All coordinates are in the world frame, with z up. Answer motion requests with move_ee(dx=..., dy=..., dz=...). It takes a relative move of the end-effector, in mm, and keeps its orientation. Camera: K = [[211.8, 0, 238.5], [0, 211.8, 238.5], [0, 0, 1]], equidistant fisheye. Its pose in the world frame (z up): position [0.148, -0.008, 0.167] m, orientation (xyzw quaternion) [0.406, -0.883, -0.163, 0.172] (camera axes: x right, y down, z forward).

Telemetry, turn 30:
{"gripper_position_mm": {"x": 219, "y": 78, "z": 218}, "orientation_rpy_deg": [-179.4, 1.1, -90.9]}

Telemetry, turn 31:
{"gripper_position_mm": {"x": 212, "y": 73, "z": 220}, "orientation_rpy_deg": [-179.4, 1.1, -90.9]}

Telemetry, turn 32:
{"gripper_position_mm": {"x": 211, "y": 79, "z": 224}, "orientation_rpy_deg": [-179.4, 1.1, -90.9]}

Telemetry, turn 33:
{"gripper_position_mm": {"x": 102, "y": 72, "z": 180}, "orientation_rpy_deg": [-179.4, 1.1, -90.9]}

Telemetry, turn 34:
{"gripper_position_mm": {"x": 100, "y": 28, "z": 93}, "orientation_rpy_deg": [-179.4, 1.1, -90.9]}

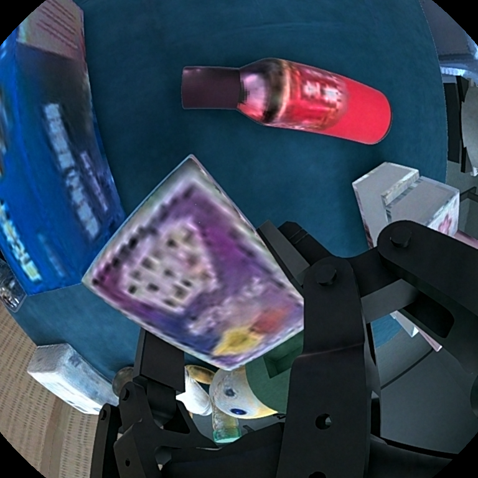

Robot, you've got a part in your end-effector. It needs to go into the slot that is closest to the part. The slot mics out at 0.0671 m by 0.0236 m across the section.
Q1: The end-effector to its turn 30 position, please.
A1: move_ee(dx=119, dy=50, dz=125)
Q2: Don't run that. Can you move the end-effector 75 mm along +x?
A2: move_ee(dx=75, dy=0, dz=0)
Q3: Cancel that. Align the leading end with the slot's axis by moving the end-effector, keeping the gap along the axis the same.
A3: move_ee(dx=0, dy=1, dz=-15)
